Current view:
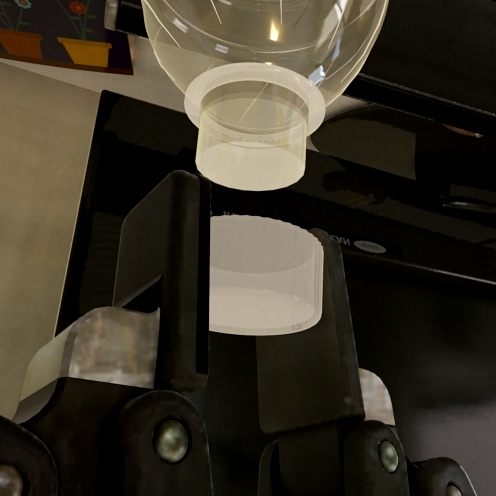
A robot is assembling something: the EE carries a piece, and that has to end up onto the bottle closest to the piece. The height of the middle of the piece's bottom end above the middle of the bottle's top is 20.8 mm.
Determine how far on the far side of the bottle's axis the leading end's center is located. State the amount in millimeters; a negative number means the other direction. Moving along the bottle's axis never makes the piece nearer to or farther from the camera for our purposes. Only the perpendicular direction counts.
-7.5
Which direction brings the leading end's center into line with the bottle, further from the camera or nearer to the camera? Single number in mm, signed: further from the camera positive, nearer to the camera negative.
7.5
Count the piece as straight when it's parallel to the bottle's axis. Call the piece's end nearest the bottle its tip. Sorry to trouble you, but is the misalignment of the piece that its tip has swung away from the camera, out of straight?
Yes
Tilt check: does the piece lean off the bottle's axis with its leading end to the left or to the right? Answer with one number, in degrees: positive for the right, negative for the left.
0
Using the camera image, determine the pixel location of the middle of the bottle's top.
(250, 168)
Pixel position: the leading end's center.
(246, 249)
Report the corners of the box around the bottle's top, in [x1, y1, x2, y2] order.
[195, 141, 305, 190]
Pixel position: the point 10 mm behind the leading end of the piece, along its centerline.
(243, 299)
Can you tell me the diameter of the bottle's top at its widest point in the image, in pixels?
110 px
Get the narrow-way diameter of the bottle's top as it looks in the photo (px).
49 px
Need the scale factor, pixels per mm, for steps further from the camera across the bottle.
2.0
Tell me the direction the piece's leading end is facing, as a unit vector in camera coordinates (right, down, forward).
[0.07, -0.91, 0.40]
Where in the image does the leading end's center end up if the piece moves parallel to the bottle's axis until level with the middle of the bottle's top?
(254, 152)
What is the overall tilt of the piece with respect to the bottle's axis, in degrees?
7°
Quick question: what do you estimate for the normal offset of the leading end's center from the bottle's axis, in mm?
7.5 mm
